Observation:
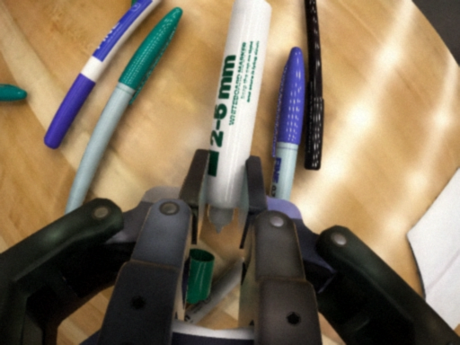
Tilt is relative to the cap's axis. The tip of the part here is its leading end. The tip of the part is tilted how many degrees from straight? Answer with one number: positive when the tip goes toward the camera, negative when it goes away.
-8°
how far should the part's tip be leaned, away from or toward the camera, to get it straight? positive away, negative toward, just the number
-8°
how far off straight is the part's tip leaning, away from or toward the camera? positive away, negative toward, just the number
+8°
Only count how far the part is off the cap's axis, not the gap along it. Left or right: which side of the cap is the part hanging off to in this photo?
right
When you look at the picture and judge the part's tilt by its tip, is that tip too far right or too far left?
The tip is too far right.
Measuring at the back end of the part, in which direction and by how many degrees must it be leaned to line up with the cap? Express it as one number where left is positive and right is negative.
-5°
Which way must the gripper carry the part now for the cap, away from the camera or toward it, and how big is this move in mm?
Away from the camera, 3.2 mm.
